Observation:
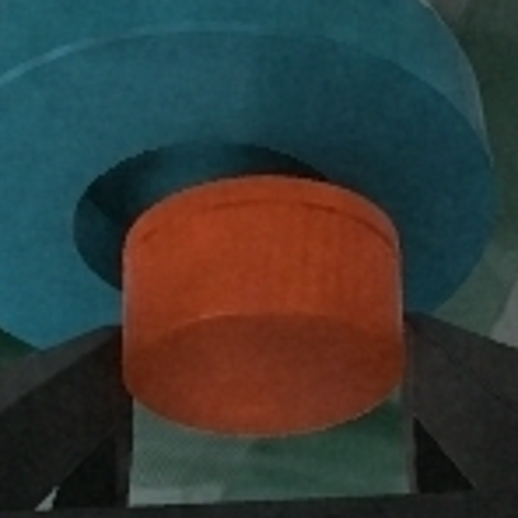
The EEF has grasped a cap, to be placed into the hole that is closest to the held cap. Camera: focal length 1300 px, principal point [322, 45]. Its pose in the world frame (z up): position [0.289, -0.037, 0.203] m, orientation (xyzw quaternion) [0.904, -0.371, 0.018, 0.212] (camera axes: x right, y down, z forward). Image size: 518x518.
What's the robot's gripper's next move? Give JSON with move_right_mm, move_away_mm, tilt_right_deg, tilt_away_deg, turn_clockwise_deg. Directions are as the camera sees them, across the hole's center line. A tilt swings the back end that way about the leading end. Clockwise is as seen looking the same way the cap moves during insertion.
{"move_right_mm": -6.0, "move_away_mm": 0.5, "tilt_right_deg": 0, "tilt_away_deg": -5, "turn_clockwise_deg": 0}
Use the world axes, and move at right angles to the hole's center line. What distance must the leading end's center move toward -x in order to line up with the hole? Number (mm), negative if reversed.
+5
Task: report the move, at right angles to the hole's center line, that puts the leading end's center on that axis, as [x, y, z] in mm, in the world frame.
[-4.6, 3.8, -1.0]
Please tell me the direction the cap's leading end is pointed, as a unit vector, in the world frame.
[0.40, 0.26, -0.88]
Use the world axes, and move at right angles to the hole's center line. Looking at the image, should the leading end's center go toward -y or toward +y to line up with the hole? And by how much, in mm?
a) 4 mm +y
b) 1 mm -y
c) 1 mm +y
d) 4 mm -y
a
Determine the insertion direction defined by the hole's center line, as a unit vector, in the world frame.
[0.35, 0.20, -0.91]
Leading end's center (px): [262, 253]
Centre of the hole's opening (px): [212, 232]
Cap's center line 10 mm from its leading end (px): [263, 328]
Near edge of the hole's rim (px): [209, 141]
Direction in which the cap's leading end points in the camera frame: [-0.05, -0.76, 0.64]
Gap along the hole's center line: 4 mm
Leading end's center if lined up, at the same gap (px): [212, 257]
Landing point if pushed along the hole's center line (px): [261, 229]
